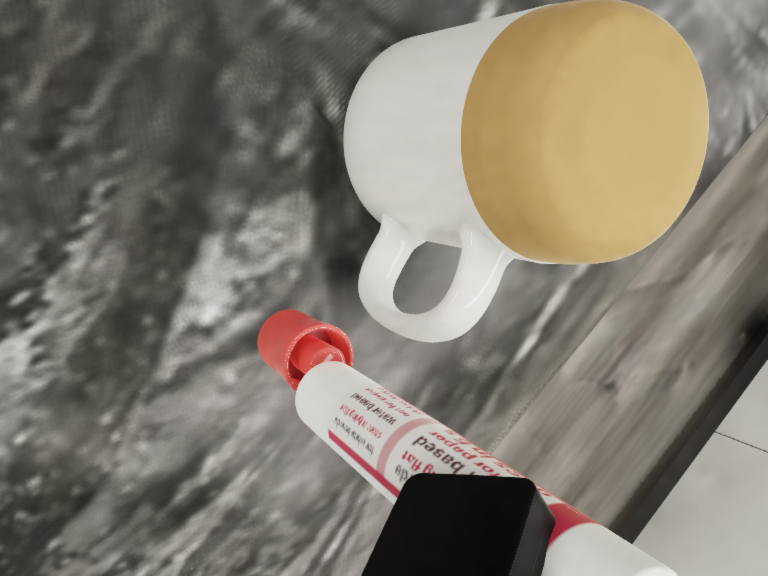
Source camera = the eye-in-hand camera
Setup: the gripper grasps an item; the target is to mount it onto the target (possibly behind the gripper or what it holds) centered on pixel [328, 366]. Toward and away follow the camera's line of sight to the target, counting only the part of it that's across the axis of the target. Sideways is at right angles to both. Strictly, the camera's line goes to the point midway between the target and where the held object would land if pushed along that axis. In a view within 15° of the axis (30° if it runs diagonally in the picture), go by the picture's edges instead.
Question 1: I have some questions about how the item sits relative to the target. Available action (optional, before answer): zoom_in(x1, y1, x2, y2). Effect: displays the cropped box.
zoom_in(270, 320, 410, 460)
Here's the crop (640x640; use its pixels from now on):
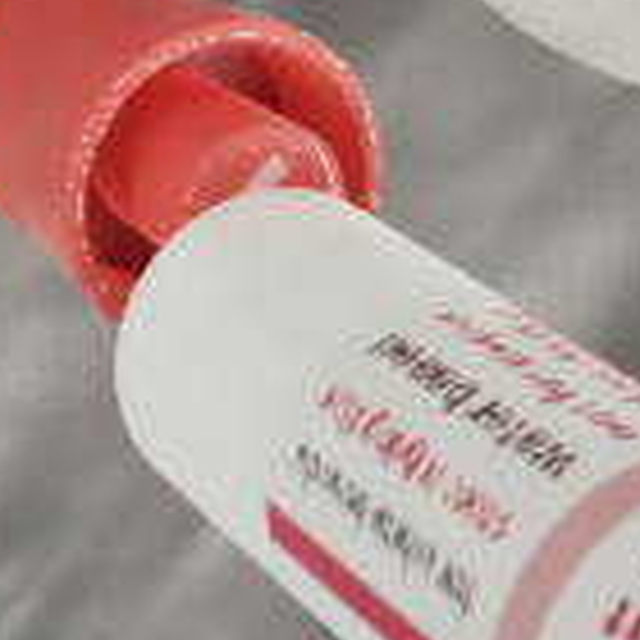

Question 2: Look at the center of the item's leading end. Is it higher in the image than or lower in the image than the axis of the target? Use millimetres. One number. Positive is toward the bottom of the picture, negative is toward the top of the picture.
5.5

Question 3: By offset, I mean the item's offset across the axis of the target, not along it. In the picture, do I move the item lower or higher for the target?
Move it higher in the picture.

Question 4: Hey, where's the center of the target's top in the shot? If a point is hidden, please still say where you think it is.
[266, 214]

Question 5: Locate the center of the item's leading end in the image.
[261, 340]

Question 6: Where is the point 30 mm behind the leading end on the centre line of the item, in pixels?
[547, 556]

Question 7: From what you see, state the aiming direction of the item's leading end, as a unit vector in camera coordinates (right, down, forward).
[-0.49, -0.18, 0.85]

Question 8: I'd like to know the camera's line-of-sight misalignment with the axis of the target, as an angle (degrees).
30°

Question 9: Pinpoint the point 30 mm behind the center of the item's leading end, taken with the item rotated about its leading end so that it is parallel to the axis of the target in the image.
[545, 551]

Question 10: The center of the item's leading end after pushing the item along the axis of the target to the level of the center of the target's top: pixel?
[245, 328]

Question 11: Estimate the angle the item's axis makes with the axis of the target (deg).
0°
